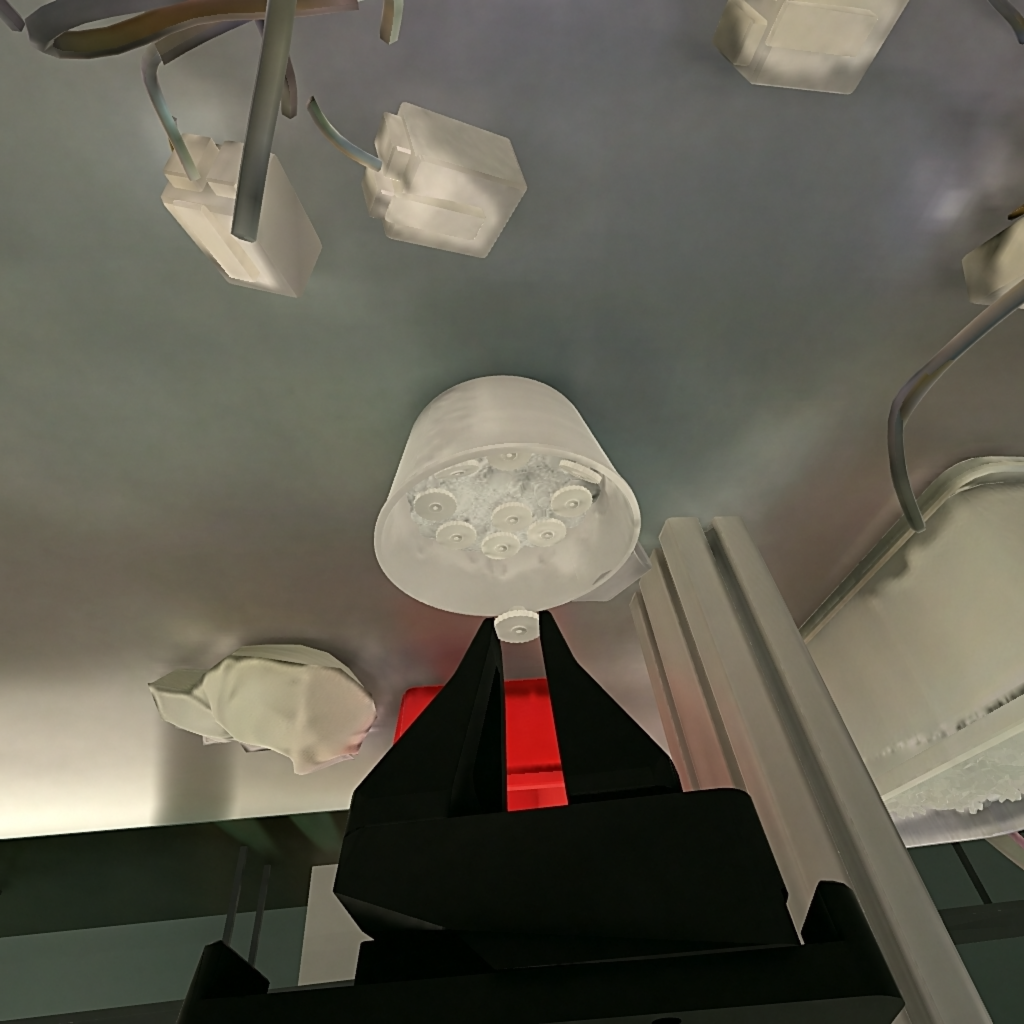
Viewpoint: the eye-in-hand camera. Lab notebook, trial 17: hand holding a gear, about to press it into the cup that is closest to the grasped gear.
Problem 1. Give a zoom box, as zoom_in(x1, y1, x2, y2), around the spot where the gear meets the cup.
zoom_in(280, 250, 760, 730)
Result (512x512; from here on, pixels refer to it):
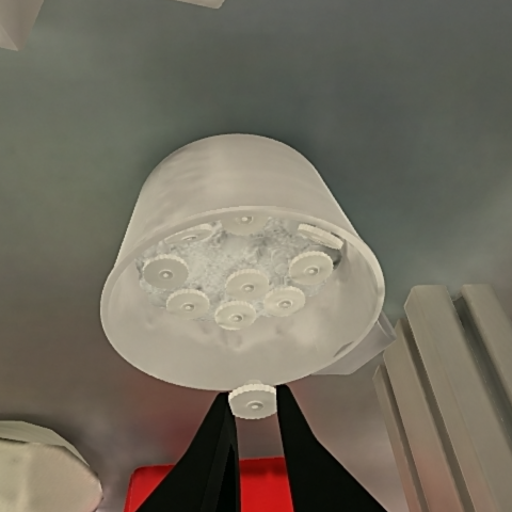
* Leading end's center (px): [253, 384]
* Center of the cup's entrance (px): [244, 316]
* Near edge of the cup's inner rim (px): [233, 218]
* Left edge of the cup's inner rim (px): [111, 332]
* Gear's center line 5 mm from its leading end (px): [254, 399]
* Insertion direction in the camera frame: [-0.10, -0.74, 0.66]
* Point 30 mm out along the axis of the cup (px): [254, 395]
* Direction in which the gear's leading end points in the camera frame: [-0.06, -0.73, 0.68]
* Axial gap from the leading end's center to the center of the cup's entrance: 28.3 mm
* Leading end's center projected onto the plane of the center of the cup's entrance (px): [244, 309]
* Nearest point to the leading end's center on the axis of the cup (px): [253, 390]
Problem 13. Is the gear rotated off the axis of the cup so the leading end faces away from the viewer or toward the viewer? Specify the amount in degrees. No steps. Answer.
Away, 1 degree
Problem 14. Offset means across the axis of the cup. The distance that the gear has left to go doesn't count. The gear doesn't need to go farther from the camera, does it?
Yes, it does.
